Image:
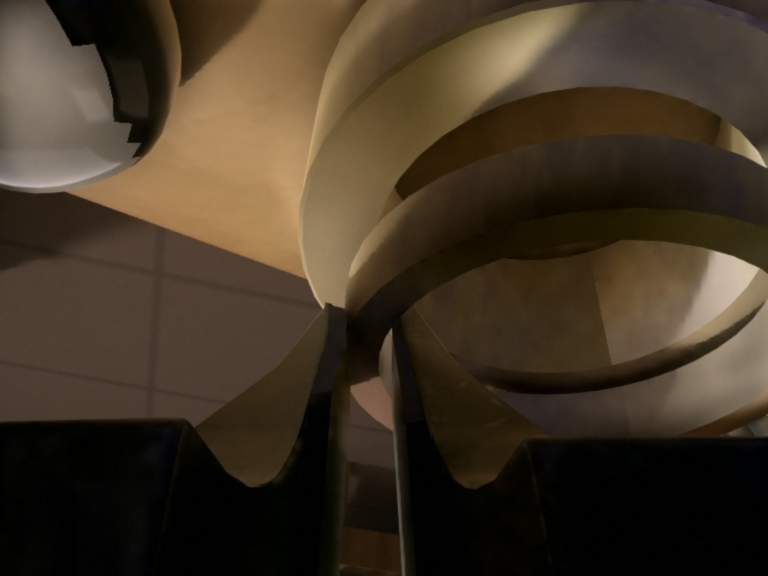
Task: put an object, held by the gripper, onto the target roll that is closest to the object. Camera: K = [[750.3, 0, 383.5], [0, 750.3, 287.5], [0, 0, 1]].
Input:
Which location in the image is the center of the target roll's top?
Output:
(567, 256)
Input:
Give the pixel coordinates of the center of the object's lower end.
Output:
(570, 304)
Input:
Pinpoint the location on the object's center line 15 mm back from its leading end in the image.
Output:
(580, 369)
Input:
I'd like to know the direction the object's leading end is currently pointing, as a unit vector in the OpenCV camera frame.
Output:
[0.02, -0.81, 0.59]
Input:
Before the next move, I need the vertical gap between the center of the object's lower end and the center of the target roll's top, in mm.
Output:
7.9 mm
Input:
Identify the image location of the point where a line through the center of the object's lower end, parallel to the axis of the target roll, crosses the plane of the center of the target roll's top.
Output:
(565, 275)
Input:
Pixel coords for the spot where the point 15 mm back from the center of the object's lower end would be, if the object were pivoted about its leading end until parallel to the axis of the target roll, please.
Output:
(580, 364)
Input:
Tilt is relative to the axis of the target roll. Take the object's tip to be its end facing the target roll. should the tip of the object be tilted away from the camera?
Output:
yes
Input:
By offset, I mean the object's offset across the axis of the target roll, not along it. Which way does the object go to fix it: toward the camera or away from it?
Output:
Toward the camera, 5.5 mm.
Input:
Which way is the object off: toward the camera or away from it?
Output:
Away from the camera, 5.5 mm.
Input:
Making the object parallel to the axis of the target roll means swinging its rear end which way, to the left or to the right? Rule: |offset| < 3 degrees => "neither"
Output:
neither
